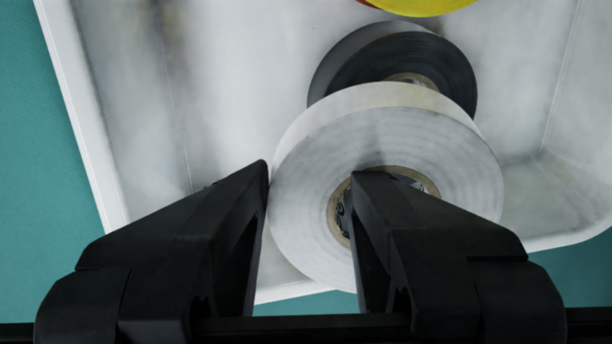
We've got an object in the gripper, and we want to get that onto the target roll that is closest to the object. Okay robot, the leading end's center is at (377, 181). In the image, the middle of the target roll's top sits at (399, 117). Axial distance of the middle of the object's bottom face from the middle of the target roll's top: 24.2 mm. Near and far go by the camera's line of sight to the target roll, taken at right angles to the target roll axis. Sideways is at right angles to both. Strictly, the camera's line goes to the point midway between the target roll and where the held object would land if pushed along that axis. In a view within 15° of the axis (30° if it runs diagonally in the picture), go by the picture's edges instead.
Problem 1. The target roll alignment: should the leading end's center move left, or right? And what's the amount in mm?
right, 21.4 mm

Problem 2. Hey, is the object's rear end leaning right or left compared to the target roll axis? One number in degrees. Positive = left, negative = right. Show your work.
Leading end at (377, 181)
10 mm back along its center line: (381, 197)
If it were straight, that would be at (387, 196)
The difference has a component of 6.3 px left
At about 2.94 px/mm, that's 6.3 / 2.94 = 2.1 mm
Its rear end leans asin(2.1 / 10) = 12° that way, so its leading end points right
Final answer: 12

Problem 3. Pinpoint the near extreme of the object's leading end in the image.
(312, 104)

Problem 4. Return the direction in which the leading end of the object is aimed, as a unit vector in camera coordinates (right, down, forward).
[0.01, -0.55, 0.84]

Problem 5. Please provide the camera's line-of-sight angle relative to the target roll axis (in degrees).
34 degrees

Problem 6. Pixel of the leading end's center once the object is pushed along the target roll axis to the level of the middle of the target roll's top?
(356, 150)
